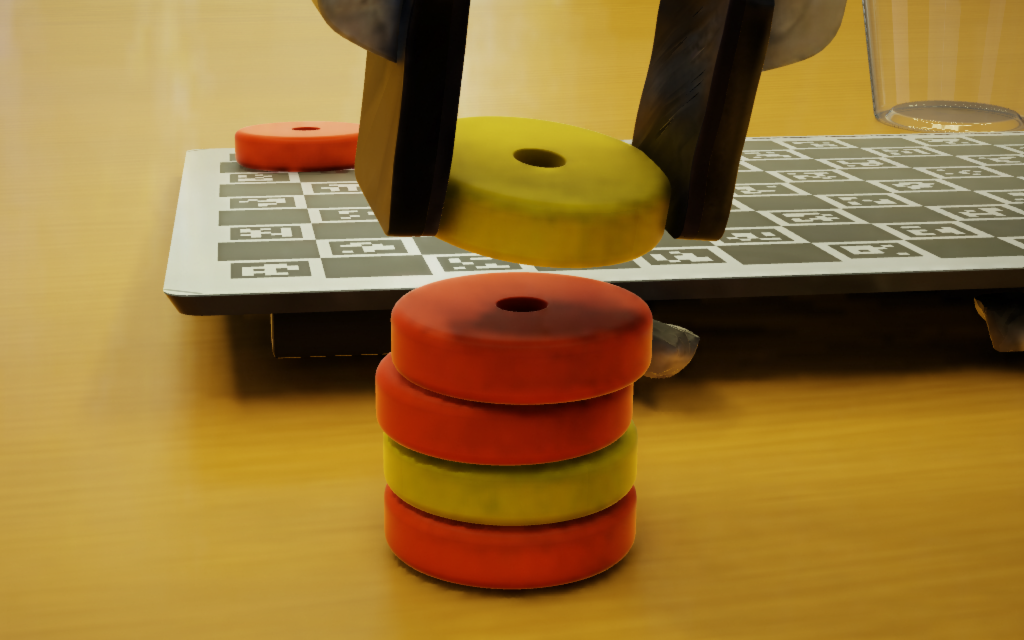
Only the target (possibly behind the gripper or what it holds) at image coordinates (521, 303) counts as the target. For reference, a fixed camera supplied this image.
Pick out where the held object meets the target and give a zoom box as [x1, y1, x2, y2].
[310, 90, 800, 580]
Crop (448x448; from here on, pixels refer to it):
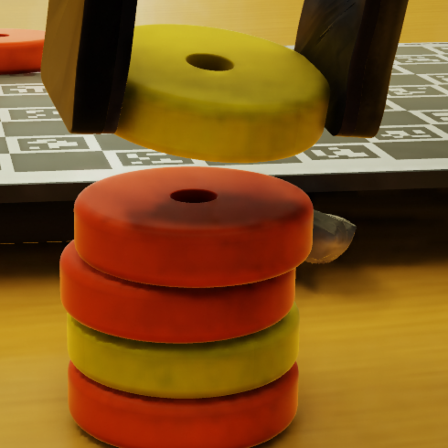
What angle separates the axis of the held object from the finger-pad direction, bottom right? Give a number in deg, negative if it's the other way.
0
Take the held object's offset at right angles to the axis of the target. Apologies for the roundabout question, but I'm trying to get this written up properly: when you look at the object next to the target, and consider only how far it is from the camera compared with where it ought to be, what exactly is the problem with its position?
It's too close to the camera
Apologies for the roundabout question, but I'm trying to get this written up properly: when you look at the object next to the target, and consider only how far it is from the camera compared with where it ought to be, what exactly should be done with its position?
Move it farther from the camera
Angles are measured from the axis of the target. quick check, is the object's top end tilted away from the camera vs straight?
no
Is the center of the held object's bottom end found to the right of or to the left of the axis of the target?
Right
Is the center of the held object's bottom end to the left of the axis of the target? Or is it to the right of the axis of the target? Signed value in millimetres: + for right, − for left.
1.1
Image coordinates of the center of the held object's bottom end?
(201, 117)
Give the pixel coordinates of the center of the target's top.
(193, 195)
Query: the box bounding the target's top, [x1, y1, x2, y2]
[76, 163, 310, 232]
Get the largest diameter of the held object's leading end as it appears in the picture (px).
243
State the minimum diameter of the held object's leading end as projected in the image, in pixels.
87
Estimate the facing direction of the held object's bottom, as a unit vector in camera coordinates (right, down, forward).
[-0.14, 0.90, 0.41]
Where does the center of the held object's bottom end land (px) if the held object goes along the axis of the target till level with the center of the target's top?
(200, 197)
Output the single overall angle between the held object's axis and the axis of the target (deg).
10
